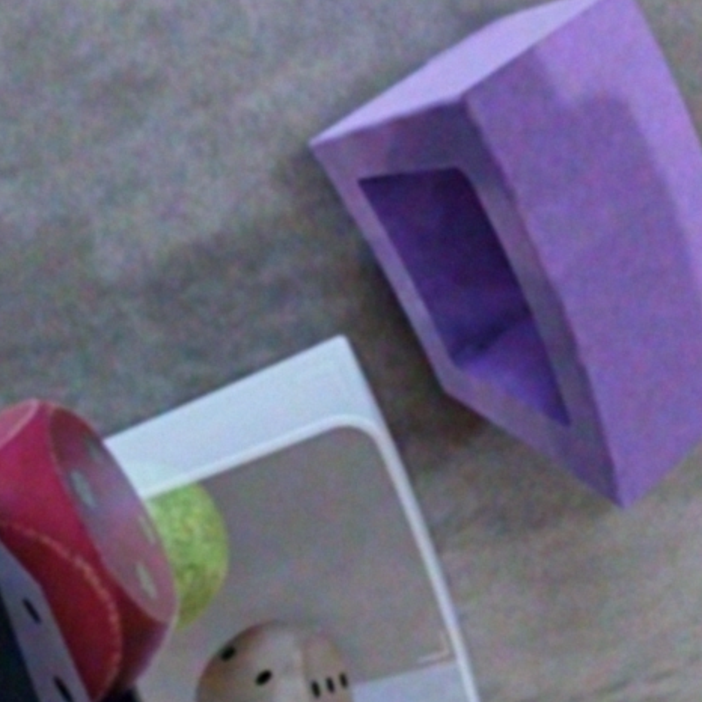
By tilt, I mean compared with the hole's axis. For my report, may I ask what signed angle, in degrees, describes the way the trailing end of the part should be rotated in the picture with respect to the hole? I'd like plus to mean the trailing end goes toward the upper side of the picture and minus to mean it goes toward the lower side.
-2°
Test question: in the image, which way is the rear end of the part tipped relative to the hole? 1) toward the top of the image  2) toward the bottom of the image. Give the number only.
1
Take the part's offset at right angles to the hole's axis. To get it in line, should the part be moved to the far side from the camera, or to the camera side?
To the far side from the camera, 16.6 mm.
